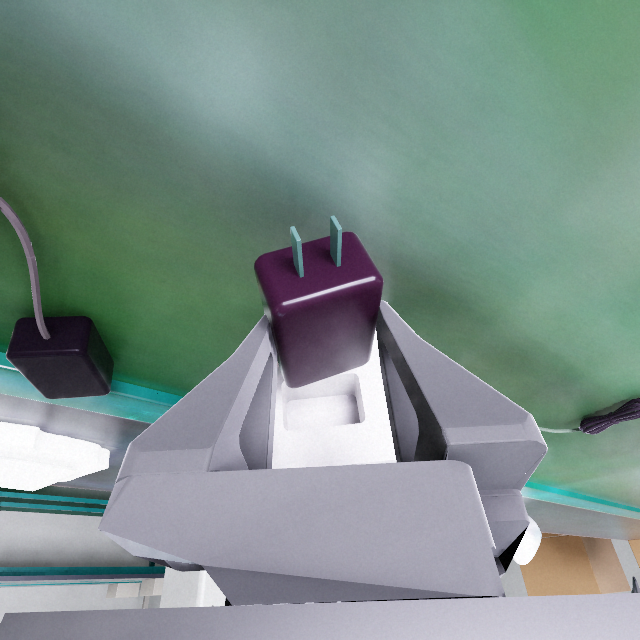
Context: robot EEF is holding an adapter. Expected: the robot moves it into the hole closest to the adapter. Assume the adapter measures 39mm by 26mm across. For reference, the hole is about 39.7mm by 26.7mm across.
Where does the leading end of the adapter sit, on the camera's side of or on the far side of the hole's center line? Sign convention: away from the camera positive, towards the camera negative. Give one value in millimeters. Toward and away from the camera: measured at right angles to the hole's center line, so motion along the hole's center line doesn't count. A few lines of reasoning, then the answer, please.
Leading end at (320, 354), hole at (322, 400)
Gap along the axis ≈ 27.4 mm
Pushed straight in, it lands at (322, 381)
Its miss has a component of 19.4 px away from the camera
Scale that way ≈ 1.84 px/mm
Offset = 19.4 / 1.84 = 10.5 mm
Answer: 10.5
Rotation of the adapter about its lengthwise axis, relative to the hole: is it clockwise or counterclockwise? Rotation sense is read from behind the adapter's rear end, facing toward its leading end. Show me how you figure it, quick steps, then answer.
Across its leading end, its midline runs from (282, 367) to (356, 342)
Matched to the hole, that would run from (281, 358) to (359, 351)
So it's rolled about 14° counterclockwise
Answer: counterclockwise
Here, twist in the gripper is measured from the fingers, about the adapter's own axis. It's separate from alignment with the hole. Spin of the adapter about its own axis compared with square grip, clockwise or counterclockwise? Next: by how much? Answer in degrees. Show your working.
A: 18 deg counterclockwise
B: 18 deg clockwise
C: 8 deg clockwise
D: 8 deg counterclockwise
Across its leading end, its midline runs from (282, 367) to (356, 342)
Square in the fingers, that would run from (281, 356) to (360, 353)
So it's rolled about 18° counterclockwise
Answer: A
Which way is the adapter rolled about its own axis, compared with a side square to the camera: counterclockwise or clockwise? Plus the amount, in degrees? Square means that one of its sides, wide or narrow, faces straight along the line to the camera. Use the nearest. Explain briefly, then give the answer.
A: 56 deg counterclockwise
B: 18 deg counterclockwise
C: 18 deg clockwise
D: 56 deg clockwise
Across its leading end, its midline runs from (282, 367) to (356, 342)
Square to the camera, that would run from (281, 356) to (360, 353)
So it's rolled about 18° counterclockwise
Answer: B
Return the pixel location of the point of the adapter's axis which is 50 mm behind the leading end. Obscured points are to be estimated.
(318, 284)
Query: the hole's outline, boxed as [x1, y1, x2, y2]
[281, 372, 366, 431]
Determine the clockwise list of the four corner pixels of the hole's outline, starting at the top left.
(281, 380), (358, 372), (366, 422), (283, 431)
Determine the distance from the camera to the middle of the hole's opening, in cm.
19.9 cm
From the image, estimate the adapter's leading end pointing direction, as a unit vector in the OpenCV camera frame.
[0.02, 0.56, 0.83]
